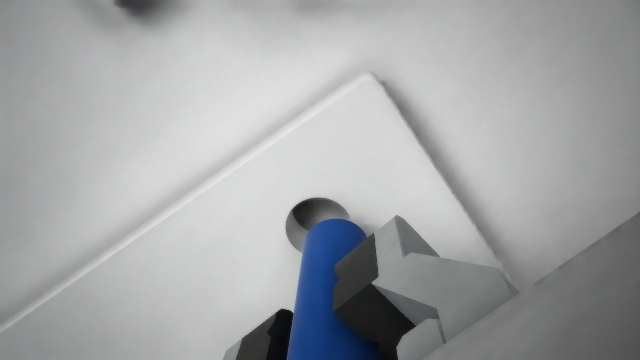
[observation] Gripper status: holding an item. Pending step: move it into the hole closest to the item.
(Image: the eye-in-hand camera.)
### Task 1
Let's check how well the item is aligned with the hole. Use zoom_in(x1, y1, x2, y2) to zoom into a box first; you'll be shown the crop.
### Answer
zoom_in(250, 120, 490, 360)
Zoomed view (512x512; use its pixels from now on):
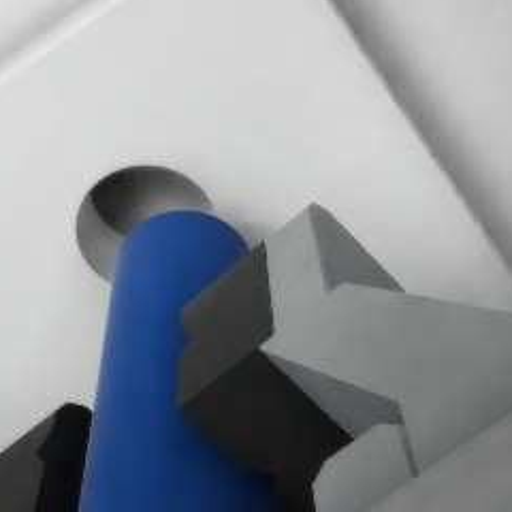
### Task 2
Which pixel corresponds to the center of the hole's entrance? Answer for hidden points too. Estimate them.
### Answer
(147, 231)
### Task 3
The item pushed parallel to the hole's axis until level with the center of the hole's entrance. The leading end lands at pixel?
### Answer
(185, 245)
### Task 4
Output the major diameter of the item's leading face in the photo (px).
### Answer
140
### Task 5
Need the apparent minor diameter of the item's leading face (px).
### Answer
123
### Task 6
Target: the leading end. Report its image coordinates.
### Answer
(184, 271)
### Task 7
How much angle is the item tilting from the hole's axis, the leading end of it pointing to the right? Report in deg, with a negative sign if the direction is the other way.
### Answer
0
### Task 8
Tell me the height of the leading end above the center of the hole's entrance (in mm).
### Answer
6
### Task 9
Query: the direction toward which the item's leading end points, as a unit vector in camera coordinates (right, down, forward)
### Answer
[0.04, -0.36, 0.93]
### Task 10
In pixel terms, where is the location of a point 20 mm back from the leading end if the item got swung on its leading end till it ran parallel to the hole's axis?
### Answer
(181, 374)
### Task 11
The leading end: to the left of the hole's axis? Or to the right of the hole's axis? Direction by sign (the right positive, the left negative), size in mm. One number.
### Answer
5
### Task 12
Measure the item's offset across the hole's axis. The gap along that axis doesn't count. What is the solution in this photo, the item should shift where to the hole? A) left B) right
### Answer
A
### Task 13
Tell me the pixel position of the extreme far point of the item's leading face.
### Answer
(179, 331)
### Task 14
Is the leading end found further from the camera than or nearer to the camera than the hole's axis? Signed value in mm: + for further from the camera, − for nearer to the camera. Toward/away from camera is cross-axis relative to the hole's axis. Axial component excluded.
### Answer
1
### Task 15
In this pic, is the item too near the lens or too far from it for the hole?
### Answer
Too far
